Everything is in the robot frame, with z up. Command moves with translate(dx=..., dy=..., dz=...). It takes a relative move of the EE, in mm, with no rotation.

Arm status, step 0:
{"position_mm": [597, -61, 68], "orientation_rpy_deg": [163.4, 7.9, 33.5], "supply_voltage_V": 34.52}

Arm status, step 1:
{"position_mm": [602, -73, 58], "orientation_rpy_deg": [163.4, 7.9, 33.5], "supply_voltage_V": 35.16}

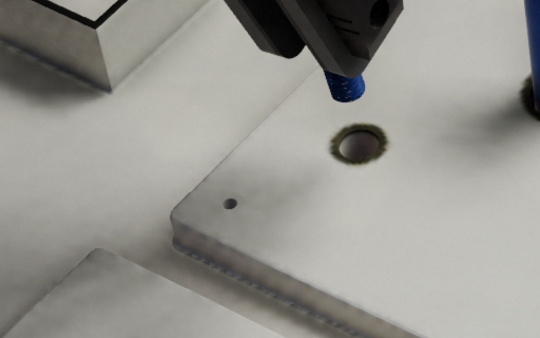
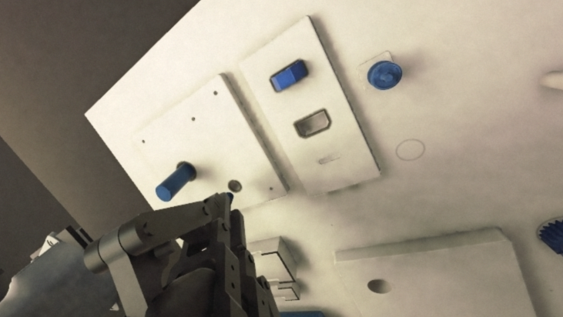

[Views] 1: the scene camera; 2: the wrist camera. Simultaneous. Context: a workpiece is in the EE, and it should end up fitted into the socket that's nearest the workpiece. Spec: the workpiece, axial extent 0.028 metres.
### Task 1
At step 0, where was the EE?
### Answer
[597, -61, 68]
